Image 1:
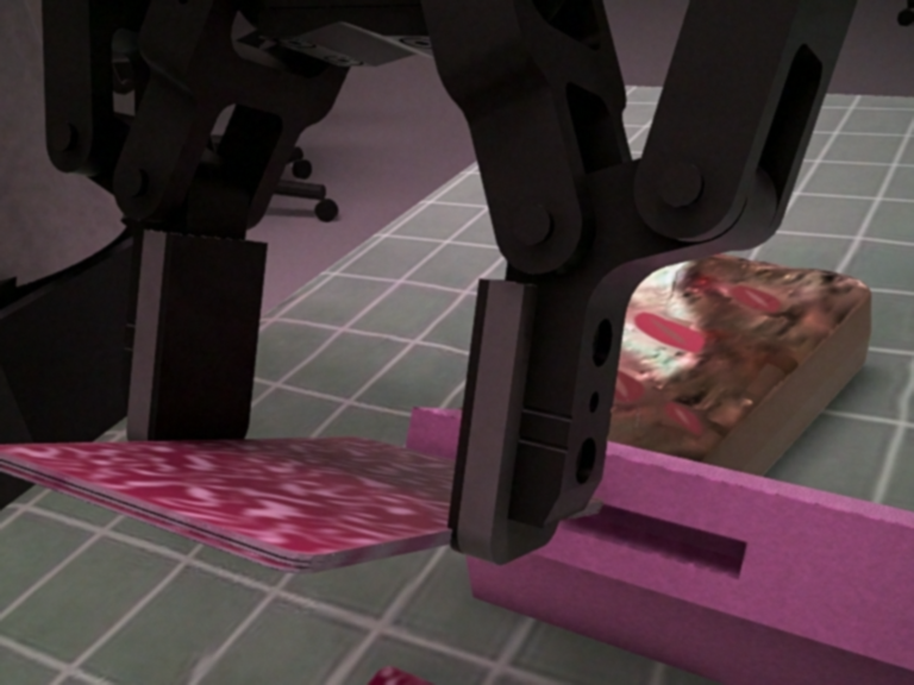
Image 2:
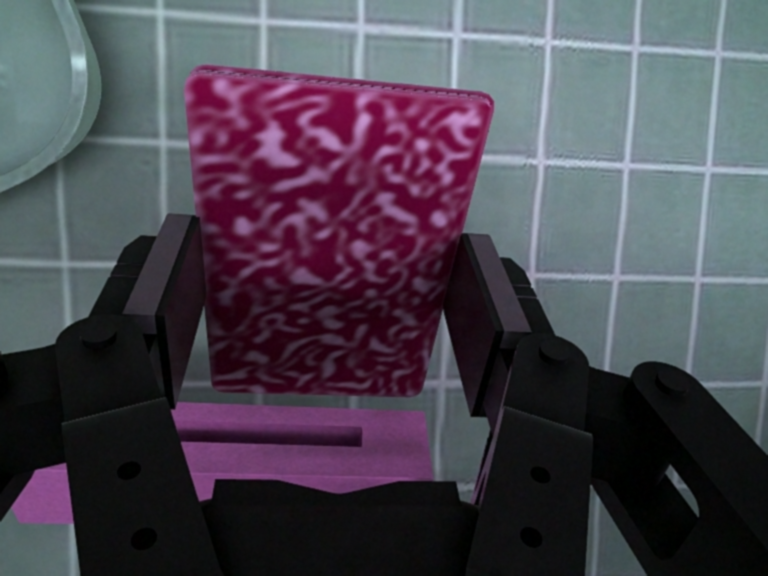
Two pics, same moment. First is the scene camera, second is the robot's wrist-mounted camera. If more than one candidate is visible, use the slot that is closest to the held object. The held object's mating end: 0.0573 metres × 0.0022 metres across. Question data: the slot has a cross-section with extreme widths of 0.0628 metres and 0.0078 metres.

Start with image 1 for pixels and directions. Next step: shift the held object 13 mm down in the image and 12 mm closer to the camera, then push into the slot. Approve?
Yes. It's already straight, so go ahead.
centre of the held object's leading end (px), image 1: (474, 470)
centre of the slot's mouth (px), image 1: (600, 521)
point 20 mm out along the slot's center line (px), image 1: (561, 528)
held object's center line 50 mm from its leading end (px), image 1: (315, 485)
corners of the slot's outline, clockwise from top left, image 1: (479, 470), (747, 542), (739, 580), (473, 503)
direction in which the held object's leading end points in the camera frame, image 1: [0.50, 0.07, 0.86]
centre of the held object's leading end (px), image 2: (318, 392)
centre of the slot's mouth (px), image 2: (264, 433)
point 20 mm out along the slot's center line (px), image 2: (265, 394)
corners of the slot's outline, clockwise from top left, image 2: (165, 420), (362, 426), (362, 447), (159, 441)
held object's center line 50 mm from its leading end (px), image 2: (331, 248)
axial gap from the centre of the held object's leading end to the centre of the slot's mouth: 32 mm
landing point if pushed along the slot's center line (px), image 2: (311, 458)
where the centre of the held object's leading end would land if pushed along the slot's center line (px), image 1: (544, 467)

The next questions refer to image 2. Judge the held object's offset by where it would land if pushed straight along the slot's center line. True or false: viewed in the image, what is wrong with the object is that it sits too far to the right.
True

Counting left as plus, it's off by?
-15 mm
